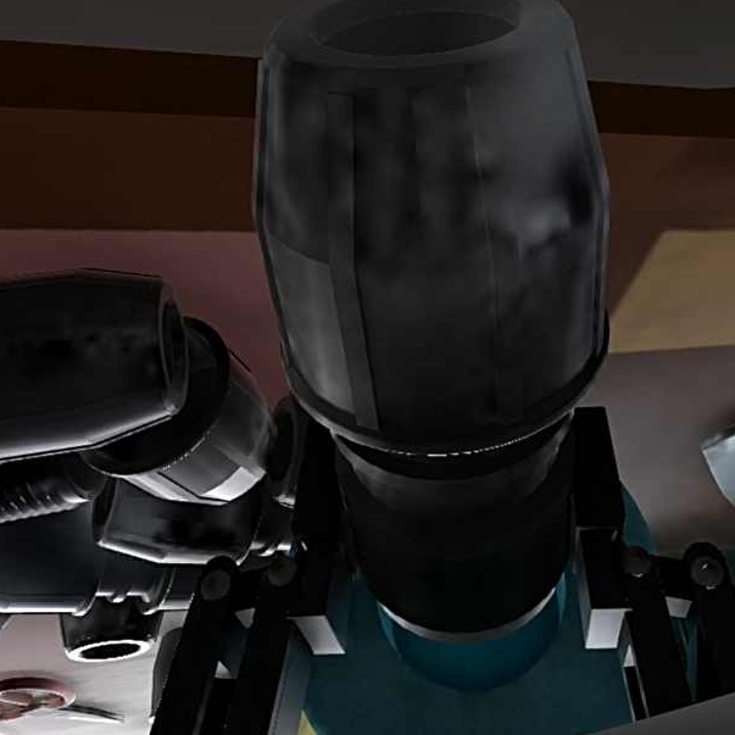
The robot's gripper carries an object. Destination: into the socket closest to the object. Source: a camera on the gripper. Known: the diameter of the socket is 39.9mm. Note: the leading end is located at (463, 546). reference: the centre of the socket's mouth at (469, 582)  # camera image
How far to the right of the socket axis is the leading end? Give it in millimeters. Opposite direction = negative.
0.0
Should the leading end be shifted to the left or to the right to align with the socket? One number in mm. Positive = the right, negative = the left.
0.0
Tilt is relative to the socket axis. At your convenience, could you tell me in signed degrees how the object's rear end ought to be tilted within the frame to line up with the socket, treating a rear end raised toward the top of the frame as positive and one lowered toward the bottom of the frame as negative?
-19°
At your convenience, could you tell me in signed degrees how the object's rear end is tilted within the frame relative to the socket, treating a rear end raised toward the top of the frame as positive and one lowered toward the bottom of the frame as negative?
+19°
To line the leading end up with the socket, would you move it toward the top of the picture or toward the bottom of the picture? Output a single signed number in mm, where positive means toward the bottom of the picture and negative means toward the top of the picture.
-0.6
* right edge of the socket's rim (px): (565, 580)
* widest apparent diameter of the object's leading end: 198 px
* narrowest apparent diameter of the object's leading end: 174 px
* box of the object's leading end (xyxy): [364, 468, 562, 643]
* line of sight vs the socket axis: 14°
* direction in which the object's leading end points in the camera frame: [0.07, 0.83, 0.56]
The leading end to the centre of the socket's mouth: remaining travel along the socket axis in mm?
Unclear from nearly end-on: probably 24 to 43 mm. A look from the side would help.
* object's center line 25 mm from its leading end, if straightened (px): (455, 500)
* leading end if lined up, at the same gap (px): (463, 543)
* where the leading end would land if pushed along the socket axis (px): (470, 585)
